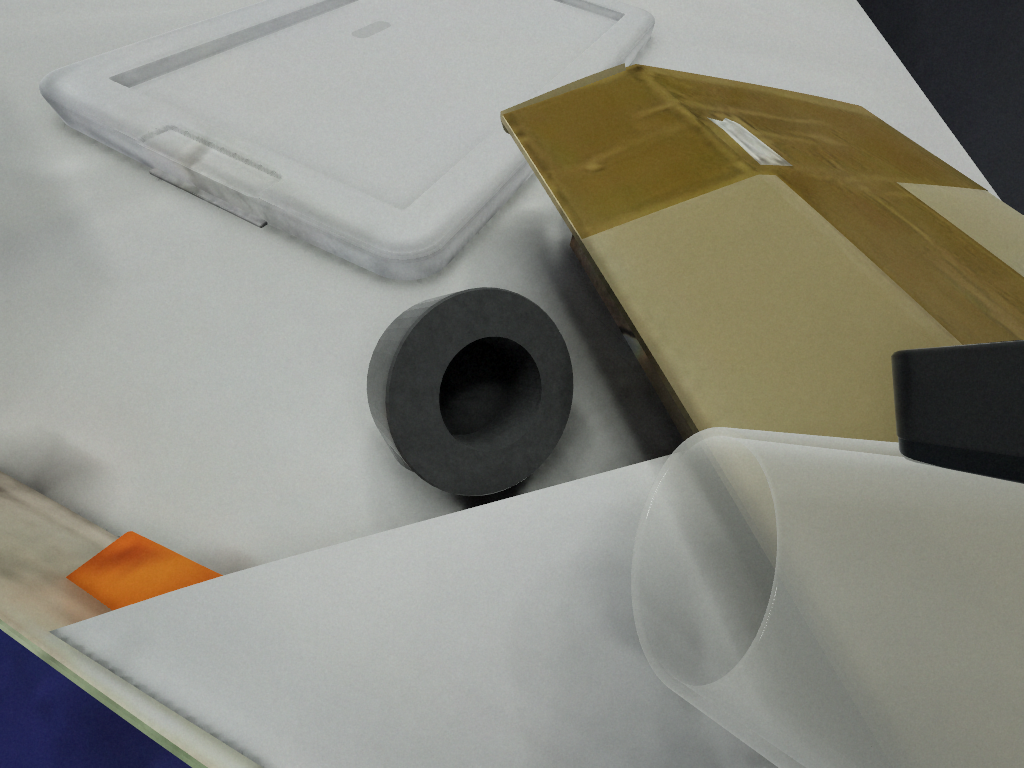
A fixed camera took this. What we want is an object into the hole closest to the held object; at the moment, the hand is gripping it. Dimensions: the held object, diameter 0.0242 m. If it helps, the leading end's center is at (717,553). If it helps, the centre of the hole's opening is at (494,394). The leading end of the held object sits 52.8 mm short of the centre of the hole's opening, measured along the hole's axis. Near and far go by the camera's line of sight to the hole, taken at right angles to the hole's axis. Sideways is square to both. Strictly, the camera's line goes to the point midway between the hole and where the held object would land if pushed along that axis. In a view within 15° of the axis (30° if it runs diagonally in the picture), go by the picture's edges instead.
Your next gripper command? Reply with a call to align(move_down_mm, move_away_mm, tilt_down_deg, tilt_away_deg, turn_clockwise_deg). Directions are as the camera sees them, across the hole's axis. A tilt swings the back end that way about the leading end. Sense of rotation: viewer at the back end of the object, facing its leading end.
align(-8.5, 0.9, 8, 5, 0)
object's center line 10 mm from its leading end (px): (856,603)
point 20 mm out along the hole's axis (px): (548,411)
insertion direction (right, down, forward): [-0.52, -0.12, 0.85]
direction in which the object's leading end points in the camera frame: [-0.50, 0.05, 0.86]
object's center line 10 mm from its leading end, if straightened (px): (856,625)
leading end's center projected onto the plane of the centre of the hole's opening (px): (476,429)
